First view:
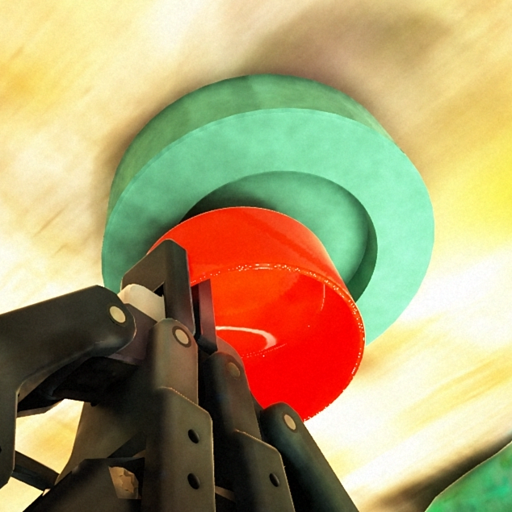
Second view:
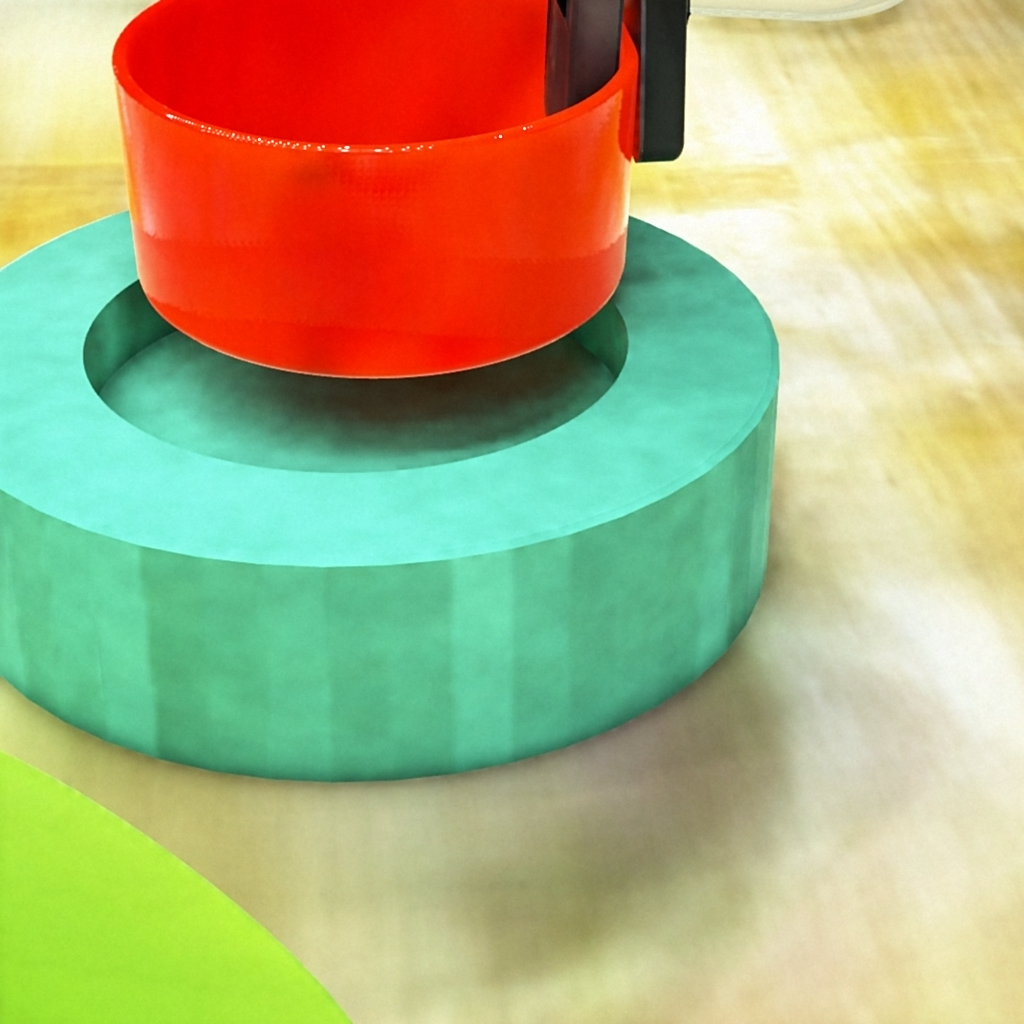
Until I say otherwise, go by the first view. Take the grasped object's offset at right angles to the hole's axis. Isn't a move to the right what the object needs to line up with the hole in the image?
Yes
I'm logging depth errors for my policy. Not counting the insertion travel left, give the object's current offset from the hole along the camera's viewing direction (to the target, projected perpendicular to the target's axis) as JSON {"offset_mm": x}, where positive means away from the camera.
{"offset_mm": 3.8}
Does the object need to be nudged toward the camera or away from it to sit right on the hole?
Toward it
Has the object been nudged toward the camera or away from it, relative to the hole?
Away from it
